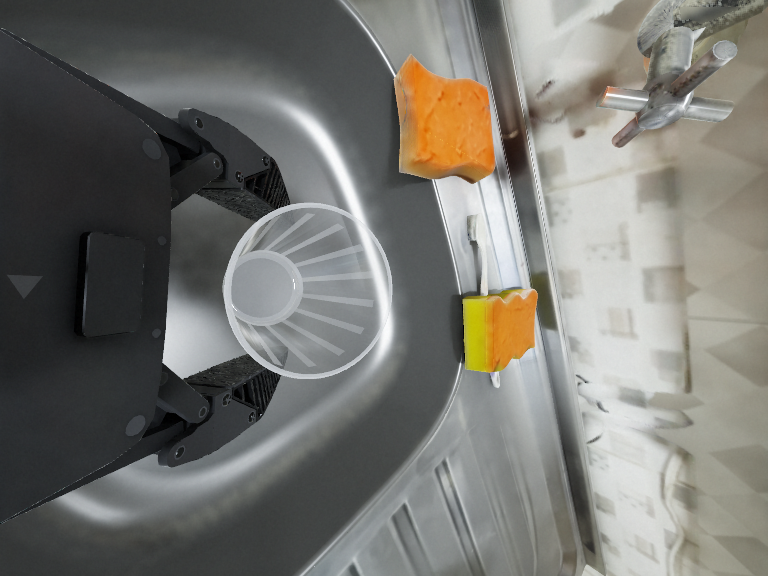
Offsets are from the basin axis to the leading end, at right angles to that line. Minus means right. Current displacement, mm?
-23 mm
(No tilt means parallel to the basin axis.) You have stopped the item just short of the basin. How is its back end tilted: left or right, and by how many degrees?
Right, 2°
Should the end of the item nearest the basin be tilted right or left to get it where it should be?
right
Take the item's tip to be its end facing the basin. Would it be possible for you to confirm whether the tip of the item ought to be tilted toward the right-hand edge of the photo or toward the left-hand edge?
It ought to be tilted toward the right-hand edge.
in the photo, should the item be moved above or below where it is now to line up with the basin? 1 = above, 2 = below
1
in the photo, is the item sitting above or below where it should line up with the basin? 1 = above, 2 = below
2
